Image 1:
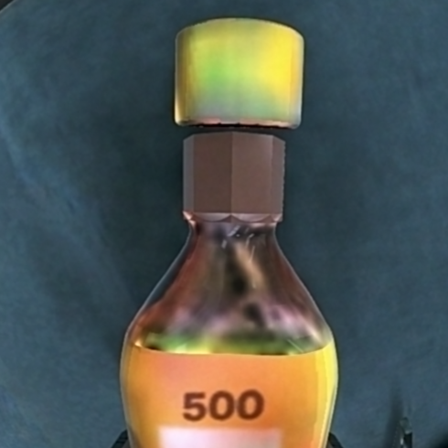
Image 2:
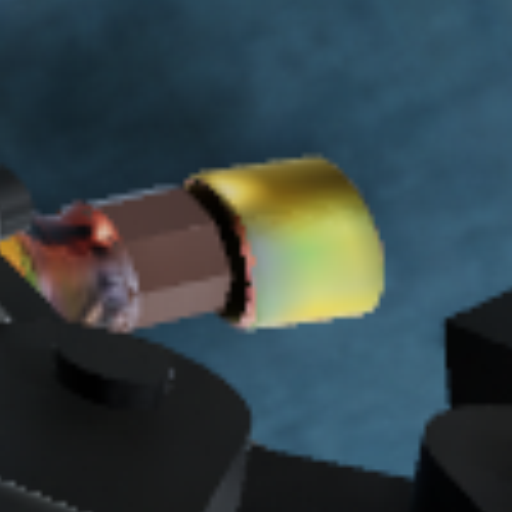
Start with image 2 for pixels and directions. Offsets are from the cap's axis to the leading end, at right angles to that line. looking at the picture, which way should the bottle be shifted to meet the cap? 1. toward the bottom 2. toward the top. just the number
1
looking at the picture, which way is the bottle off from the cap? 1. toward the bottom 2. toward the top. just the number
2
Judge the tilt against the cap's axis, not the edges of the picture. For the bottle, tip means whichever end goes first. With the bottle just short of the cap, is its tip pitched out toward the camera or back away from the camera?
Back away from the camera
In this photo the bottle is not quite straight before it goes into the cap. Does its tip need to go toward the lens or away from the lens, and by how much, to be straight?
Toward the lens, 7°
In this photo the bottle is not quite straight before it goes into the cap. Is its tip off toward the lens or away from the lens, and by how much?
Away from the lens, 7°
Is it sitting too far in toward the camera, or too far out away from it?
Too far out away from it
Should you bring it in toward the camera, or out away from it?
In toward the camera
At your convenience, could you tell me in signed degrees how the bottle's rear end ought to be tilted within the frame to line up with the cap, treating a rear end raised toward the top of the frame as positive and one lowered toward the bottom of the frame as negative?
+4°
